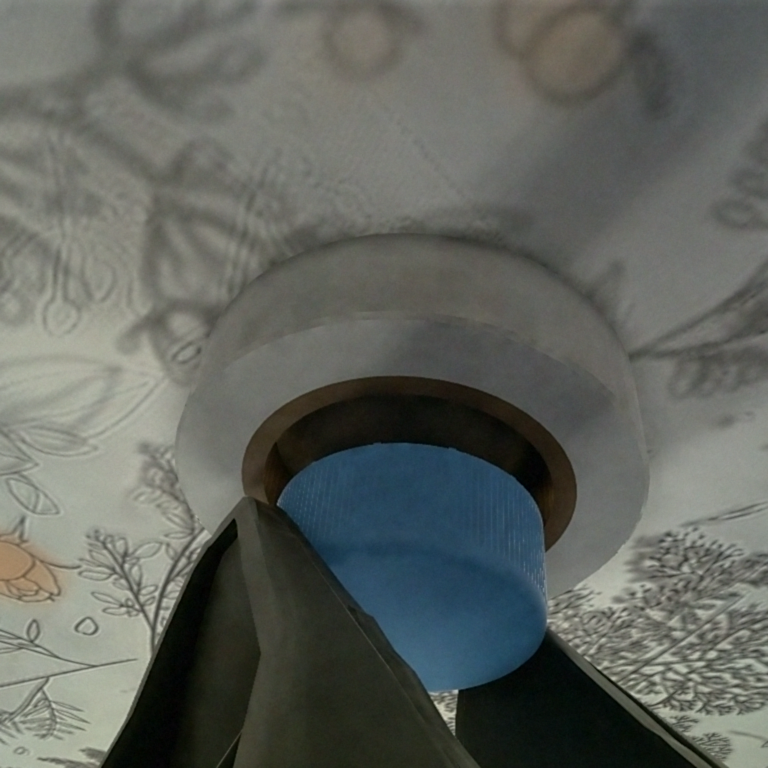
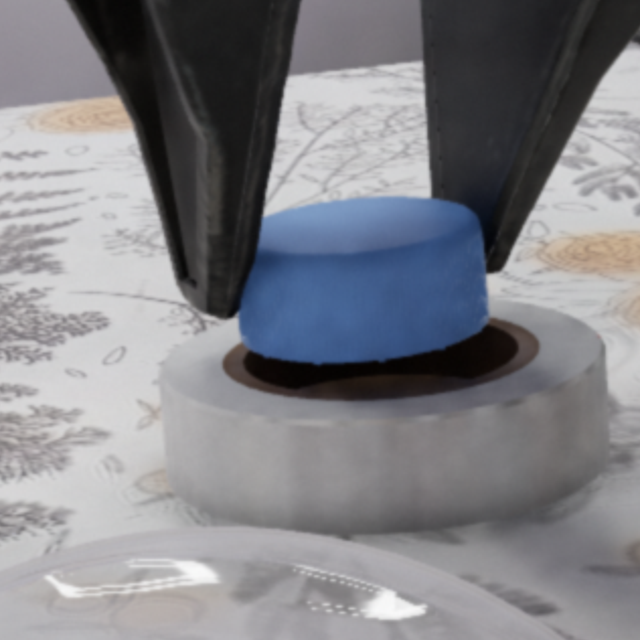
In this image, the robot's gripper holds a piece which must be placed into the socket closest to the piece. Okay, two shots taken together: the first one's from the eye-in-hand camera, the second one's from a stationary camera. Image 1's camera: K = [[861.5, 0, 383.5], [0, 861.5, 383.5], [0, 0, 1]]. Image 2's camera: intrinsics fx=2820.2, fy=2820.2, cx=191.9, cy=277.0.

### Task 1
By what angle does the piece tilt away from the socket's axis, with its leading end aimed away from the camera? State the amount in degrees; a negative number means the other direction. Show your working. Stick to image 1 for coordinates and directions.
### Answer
If it were straight, the piece would be seen about 54° from end-on
It's seen about 55° from end-on
Its back end leans 55 - 54 = 1° further from the camera, so its leading end points nearer to the camera
Final answer: -1
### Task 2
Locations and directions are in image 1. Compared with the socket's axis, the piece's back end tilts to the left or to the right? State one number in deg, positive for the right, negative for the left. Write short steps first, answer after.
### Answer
Leading end at (407, 528)
10 mm back along its center line: (403, 600)
If it were straight, that would be at (402, 599)
The difference has a component of 1.7 px to the right
At about 8.76 px/mm, that's 1.7 / 8.76 = 0.2 mm
Its back end leans asin(0.2 / 10) = 1° that way, so its leading end points to the left
Final answer: 1
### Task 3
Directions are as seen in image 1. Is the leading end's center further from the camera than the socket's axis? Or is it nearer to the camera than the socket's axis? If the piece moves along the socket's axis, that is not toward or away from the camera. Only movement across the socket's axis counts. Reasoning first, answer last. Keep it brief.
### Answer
Image 1: leading end at (407, 528), socket at (406, 496)
Image 2: leading end at (364, 327), socket at (380, 353)
Let g be the gap along the axis, d the offset away from image 1's camera, and s the offset to the right in image 1
s ≈ 0.5 mm
In image 1 it looks 3.8 mm out along the axis: 0.78 g + 0.62 d = 3.8
In image 2 it looks -1.8 mm across the axis (right is positive): -0.79 d - 0.62 s = -1.8
Solving: g = 3.4 mm, d = 1.9 mm
Final answer: further
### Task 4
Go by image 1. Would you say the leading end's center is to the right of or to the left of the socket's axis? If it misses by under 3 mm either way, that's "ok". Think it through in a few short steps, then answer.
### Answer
Leading end at (407, 528), socket at (406, 496)
Gap along the axis ≈ 3.3 mm
Pushed straight in, it lands at (409, 506)
Its miss has a component of 3.7 px to the right
Scale that way ≈ 8.04 px/mm
Offset = 3.7 / 8.04 = 0.5 mm
Final answer: ok
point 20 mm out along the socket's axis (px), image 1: (394, 643)
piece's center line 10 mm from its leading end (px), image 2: (358, 253)
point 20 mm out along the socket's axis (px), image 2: (371, 203)
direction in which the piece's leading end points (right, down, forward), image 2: [0.10, 0.96, 0.25]
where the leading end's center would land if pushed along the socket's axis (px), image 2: (366, 352)
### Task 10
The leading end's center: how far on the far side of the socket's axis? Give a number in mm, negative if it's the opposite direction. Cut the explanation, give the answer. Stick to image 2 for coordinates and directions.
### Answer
0.8
